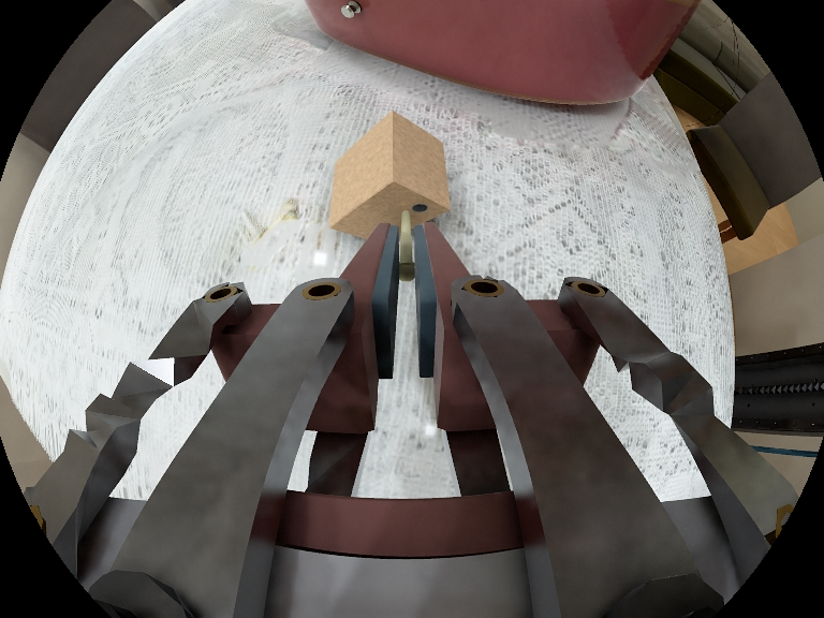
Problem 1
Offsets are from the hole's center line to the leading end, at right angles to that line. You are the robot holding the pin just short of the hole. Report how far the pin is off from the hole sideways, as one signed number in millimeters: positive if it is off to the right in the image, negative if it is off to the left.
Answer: -5.7 mm
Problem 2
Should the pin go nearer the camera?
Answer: Yes
